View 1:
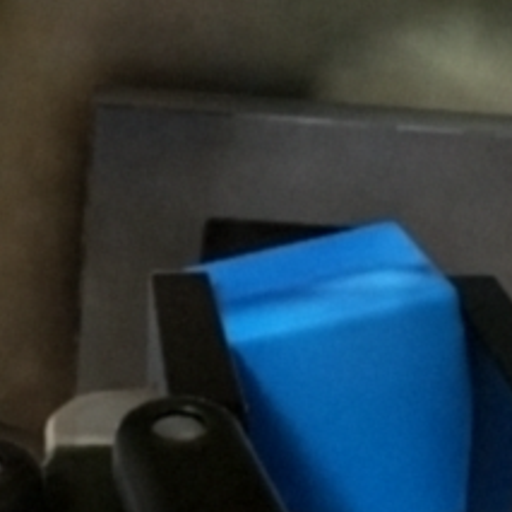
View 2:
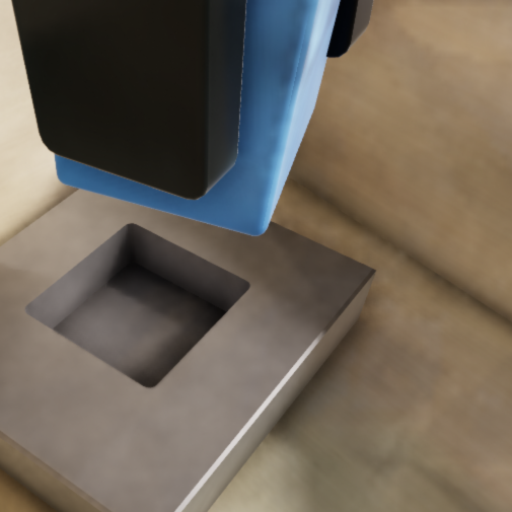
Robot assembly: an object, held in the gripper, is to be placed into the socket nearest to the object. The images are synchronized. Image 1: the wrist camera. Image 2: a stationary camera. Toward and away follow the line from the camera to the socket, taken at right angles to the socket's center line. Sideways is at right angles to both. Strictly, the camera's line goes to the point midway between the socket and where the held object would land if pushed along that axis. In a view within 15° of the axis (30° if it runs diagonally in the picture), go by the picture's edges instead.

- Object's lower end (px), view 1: [304, 344]
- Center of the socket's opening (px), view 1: [294, 313]
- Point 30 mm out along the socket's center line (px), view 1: [323, 395]
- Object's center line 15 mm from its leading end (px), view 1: [324, 386]
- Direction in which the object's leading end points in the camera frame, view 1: [-0.03, -0.24, 0.97]
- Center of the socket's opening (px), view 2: [139, 296]
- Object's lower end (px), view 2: [192, 146]
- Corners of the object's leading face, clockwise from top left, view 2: [136, 69], [314, 111], [262, 244], [53, 186]
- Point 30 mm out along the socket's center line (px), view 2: [135, 143]
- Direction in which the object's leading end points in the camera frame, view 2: [-0.03, 0.55, 0.83]
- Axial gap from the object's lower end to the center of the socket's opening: 30.6 mm
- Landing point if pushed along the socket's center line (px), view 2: [183, 303]
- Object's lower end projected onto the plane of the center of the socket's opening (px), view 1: [277, 267]
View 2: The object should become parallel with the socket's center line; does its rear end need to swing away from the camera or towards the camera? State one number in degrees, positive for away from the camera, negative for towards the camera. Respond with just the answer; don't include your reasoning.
3
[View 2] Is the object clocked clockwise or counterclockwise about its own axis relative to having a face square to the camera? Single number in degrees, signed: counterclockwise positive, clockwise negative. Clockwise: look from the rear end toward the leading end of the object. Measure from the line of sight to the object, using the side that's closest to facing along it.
-15
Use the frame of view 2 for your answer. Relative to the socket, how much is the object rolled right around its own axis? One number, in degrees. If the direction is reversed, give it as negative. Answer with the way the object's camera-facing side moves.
17
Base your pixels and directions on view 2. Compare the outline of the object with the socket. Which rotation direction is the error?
Counterclockwise
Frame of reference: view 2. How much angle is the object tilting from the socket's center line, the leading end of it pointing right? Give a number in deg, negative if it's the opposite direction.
-1
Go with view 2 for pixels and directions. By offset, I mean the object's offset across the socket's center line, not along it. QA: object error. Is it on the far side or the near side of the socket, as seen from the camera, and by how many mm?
Near side, 1.5 mm
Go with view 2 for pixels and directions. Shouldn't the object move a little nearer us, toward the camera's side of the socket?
No
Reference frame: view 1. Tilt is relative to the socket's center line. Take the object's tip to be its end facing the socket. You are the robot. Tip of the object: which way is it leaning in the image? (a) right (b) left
b
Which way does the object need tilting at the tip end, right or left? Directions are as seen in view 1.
Right
